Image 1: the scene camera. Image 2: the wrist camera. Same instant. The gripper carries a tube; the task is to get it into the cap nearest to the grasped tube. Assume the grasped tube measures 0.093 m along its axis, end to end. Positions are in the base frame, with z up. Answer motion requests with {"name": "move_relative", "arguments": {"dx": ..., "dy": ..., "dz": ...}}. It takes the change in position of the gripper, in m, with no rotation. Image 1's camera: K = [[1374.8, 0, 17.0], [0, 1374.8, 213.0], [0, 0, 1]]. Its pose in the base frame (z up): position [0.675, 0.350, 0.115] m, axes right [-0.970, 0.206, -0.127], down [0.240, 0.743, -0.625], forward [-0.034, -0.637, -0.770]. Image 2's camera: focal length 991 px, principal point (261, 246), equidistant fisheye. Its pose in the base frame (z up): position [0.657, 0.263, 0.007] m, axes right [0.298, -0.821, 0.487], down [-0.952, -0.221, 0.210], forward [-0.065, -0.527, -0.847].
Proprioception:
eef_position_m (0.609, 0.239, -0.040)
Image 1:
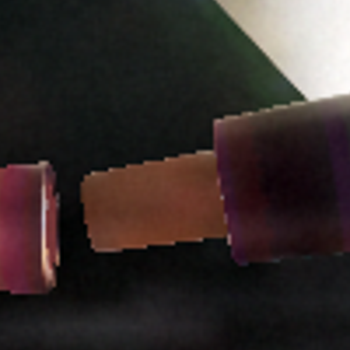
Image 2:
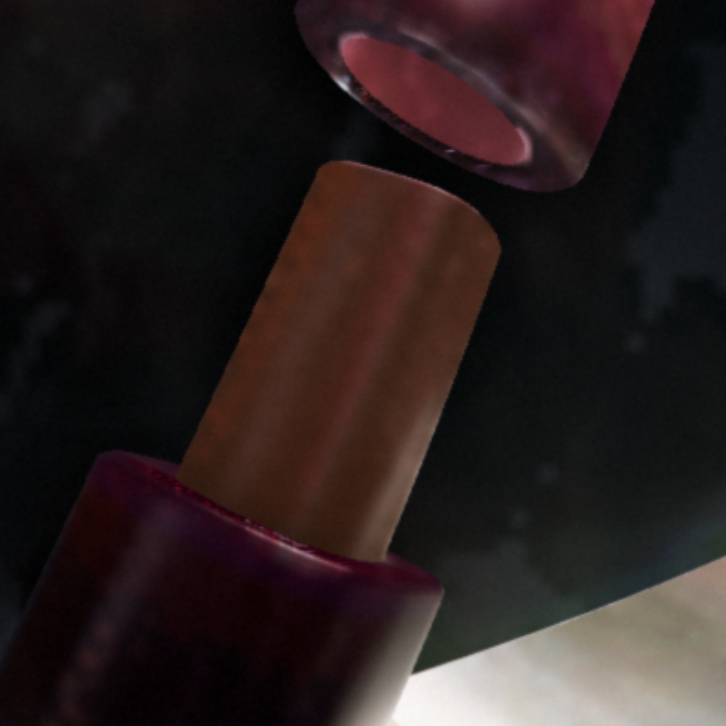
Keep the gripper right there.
{"name": "move_relative", "arguments": {"dx": 0.000, "dy": 0.000, "dz": 0.000}}
